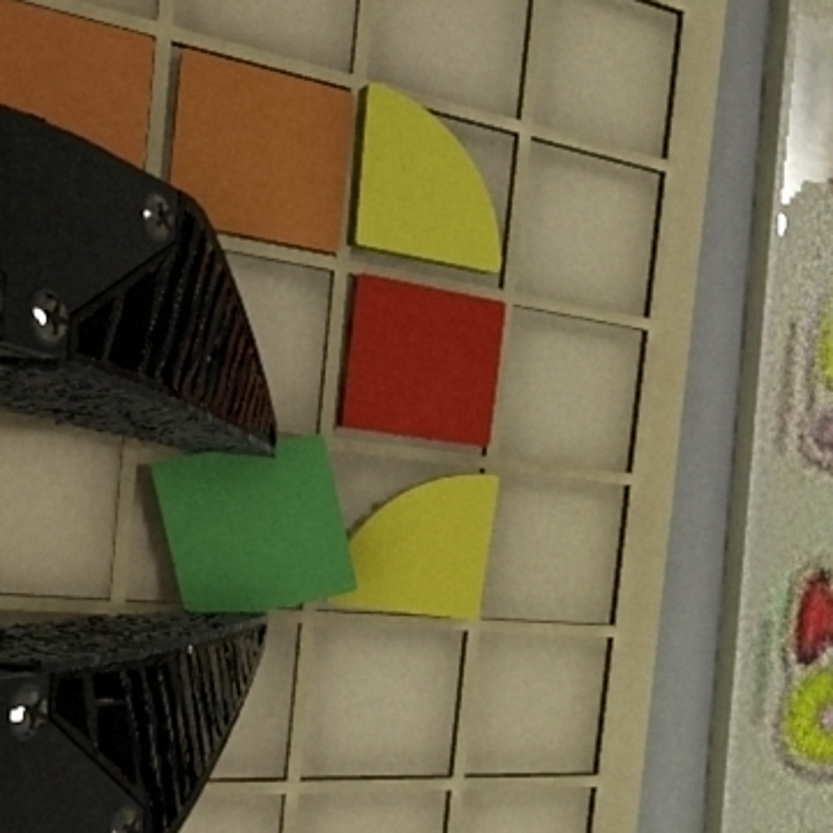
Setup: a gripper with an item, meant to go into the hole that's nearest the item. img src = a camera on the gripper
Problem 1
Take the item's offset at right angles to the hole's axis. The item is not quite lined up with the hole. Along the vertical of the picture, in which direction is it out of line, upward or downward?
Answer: Downward
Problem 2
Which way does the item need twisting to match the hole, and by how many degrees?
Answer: Clockwise, 17°
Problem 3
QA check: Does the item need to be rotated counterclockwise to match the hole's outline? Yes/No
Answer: No
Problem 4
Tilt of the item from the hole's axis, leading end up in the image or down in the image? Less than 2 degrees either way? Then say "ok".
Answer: Down
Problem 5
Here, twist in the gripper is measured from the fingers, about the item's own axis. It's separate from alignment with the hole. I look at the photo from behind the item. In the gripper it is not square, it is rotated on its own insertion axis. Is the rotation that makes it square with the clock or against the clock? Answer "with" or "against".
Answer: with
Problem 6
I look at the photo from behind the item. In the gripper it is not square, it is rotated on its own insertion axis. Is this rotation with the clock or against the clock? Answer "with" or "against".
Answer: against
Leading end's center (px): (255,529)
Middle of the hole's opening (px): (224,522)
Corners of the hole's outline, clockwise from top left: (138,426), (319,447), (303,611), (123,602)
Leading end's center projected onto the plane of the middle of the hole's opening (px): (251,526)
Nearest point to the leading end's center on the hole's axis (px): (228,525)
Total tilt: 8 degrees
